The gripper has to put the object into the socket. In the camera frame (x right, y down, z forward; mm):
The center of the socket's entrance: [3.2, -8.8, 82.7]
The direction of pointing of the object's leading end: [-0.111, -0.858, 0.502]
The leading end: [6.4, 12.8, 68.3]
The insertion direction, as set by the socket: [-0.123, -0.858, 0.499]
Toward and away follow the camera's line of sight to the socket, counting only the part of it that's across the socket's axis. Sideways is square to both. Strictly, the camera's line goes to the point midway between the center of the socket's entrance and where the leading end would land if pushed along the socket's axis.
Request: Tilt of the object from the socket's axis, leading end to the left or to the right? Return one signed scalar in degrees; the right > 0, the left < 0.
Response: +1

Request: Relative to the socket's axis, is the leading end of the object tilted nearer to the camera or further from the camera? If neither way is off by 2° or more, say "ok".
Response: ok

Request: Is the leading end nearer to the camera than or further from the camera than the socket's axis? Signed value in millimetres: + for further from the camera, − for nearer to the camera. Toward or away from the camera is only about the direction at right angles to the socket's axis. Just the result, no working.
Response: -1.6
